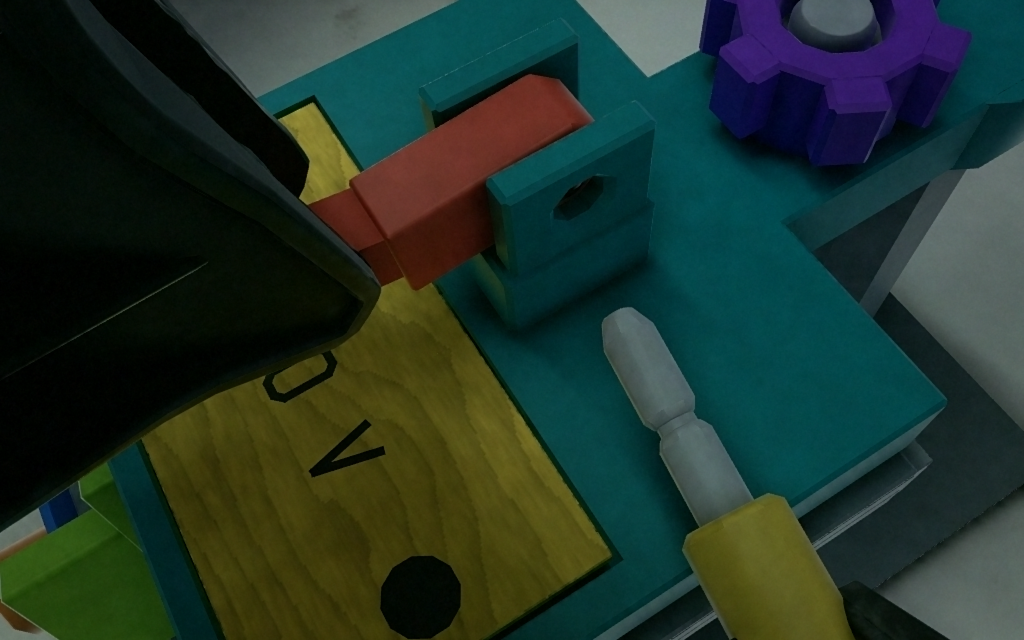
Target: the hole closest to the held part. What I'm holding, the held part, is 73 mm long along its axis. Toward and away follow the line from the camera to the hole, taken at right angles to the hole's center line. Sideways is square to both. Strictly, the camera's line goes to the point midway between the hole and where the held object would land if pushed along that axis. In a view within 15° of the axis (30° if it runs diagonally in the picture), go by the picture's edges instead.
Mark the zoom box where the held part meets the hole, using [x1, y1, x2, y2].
[440, 130, 840, 530]
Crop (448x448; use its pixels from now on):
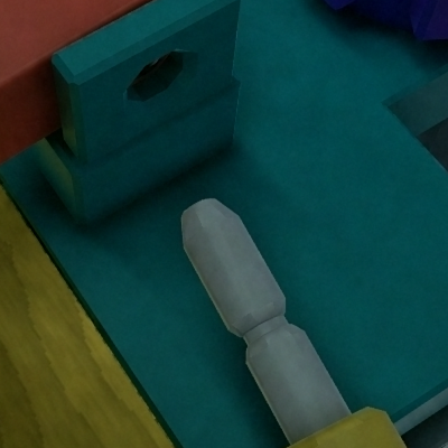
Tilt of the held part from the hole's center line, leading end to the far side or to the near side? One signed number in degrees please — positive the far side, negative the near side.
-6
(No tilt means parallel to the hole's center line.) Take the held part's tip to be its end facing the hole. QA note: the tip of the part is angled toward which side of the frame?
Right
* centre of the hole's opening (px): (160, 82)
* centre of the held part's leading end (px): (197, 207)
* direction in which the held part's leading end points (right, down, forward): [-0.43, -0.85, 0.31]
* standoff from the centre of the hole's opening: 18.9 mm
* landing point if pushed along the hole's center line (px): (124, 109)
